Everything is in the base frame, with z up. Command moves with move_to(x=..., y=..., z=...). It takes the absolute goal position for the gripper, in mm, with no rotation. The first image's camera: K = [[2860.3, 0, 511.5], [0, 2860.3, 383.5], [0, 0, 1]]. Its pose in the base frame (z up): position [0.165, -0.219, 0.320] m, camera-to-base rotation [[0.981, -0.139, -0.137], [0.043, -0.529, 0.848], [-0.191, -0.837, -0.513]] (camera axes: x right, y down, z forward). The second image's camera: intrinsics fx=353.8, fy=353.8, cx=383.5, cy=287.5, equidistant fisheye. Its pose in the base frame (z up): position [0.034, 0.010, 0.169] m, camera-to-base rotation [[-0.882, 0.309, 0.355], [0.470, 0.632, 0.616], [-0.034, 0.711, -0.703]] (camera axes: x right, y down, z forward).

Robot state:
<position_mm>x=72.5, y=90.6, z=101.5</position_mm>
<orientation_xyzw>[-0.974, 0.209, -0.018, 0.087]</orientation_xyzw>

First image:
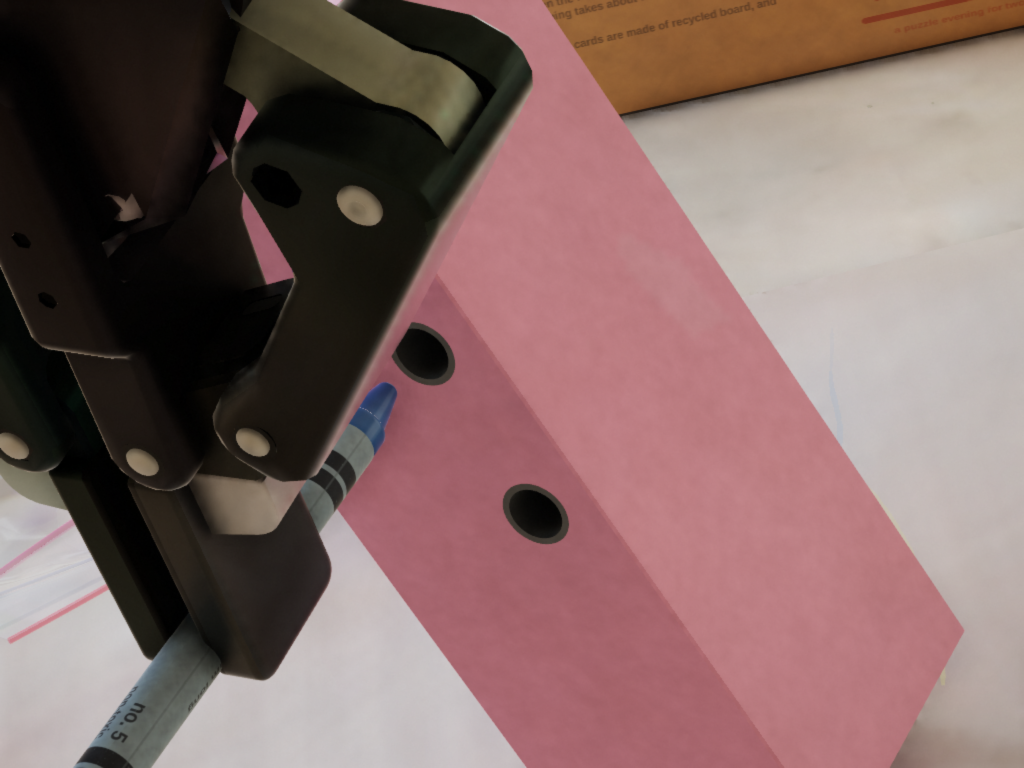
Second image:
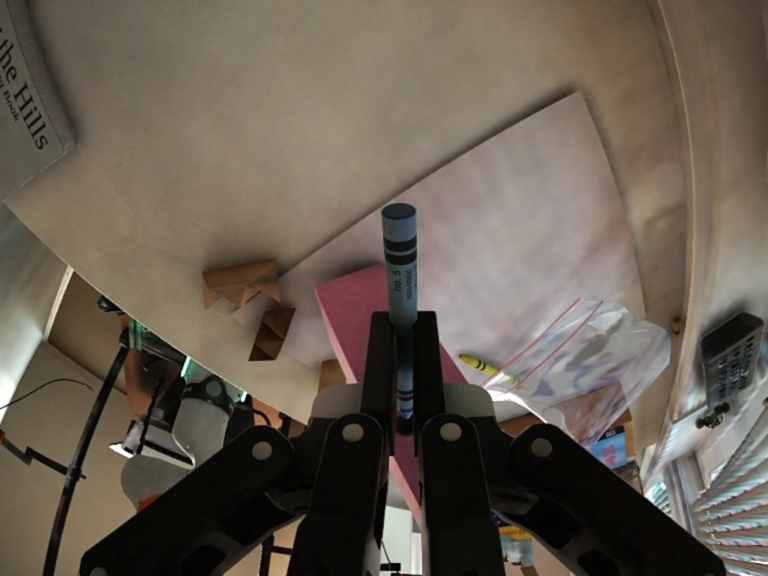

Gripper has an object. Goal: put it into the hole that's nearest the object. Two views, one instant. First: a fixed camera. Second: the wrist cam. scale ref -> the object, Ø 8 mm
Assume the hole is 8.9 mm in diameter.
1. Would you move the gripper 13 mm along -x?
move_to(x=59.5, y=90.6, z=101.5)
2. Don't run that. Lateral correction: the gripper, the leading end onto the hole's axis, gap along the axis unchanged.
move_to(x=72.7, y=90.5, z=101.3)
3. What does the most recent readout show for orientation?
[-0.974, 0.209, -0.018, 0.087]
